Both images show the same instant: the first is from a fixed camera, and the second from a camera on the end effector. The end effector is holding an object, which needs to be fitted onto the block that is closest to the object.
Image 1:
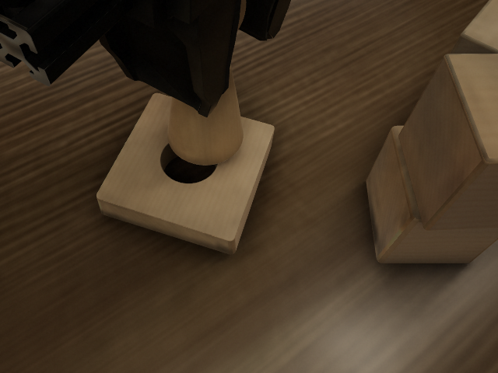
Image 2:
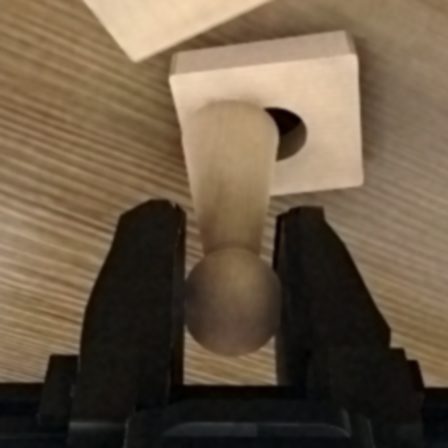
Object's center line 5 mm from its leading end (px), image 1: (205, 124)
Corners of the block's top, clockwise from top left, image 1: (154, 91), (276, 125), (233, 242), (92, 198)
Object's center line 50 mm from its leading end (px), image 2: (232, 301)
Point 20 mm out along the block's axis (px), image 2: (275, 190)
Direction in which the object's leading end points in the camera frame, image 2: [-0.01, -0.59, 0.81]
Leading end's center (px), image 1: (205, 134)
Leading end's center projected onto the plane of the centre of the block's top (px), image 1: (205, 136)
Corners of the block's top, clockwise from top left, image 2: (167, 75), (357, 52), (365, 186), (199, 203)
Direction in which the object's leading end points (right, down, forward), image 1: [-0.06, 0.51, 0.86]
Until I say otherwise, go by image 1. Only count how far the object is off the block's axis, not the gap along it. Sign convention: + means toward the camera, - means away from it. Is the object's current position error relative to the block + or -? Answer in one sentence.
The error is -.
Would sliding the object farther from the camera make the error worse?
Yes
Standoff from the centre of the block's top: 1.0 mm
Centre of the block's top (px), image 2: (272, 134)
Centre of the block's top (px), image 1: (190, 159)
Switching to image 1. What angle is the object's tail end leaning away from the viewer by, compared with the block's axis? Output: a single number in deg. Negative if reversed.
-1.1
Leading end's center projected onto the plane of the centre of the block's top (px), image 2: (230, 134)
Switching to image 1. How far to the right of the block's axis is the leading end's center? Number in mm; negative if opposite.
+5.3
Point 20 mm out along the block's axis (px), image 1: (187, 118)
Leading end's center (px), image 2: (230, 137)
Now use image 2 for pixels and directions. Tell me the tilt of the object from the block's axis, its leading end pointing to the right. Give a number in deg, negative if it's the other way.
-1.0
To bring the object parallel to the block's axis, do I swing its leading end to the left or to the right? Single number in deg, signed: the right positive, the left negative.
+1.0
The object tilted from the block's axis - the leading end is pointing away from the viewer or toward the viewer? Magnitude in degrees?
Away, 0.4 degrees
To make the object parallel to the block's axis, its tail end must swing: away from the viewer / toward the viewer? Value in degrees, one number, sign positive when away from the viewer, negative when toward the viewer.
+0.4
